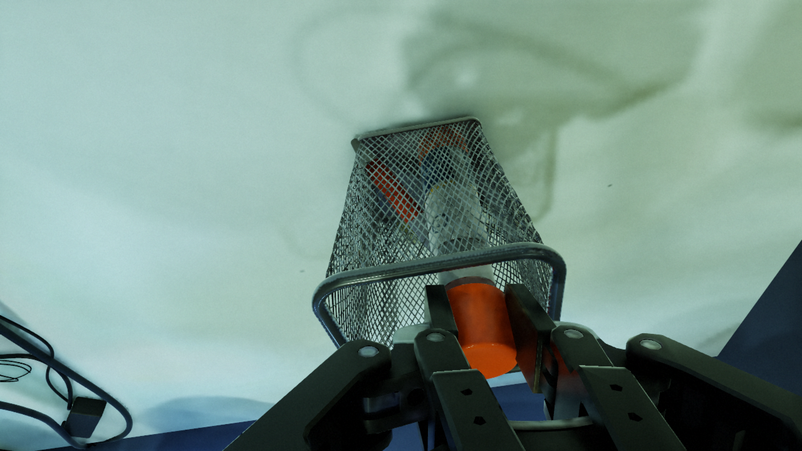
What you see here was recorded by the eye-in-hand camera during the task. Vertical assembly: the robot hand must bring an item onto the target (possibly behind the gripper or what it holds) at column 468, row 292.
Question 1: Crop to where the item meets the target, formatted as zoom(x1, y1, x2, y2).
zoom(350, 230, 550, 430)
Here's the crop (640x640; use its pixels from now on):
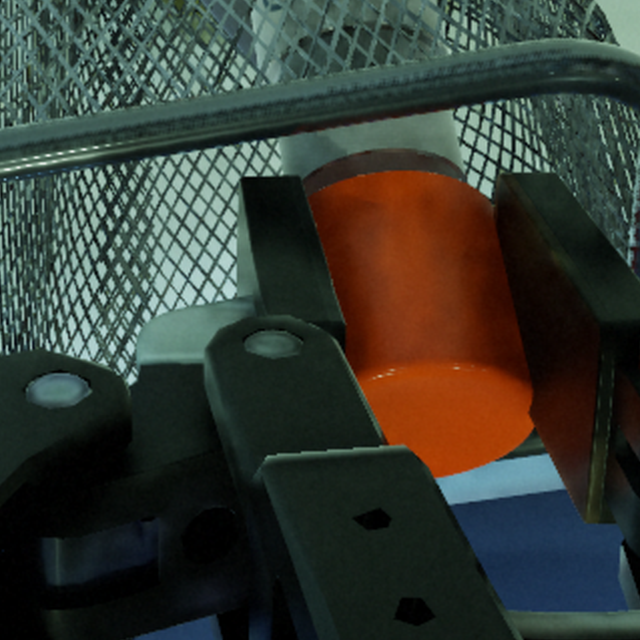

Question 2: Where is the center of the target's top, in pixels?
(378, 201)

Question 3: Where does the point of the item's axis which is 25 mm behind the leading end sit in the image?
(418, 428)

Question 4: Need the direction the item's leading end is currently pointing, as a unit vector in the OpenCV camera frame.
[-0.04, -0.72, 0.70]

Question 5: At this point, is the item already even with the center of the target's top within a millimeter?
No

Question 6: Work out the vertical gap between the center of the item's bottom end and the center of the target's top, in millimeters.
10.1 mm

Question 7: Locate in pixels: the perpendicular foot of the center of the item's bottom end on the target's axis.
(390, 269)

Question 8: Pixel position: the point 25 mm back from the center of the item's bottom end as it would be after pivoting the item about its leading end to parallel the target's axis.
(422, 432)

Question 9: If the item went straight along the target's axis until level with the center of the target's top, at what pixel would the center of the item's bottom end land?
(372, 167)

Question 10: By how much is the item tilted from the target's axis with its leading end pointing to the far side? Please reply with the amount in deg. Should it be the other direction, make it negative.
3

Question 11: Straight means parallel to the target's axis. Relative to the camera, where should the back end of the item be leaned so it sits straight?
Away from the camera

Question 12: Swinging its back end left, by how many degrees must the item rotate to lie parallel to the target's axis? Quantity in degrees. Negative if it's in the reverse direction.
-1

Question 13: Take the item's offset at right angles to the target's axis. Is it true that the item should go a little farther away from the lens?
Yes
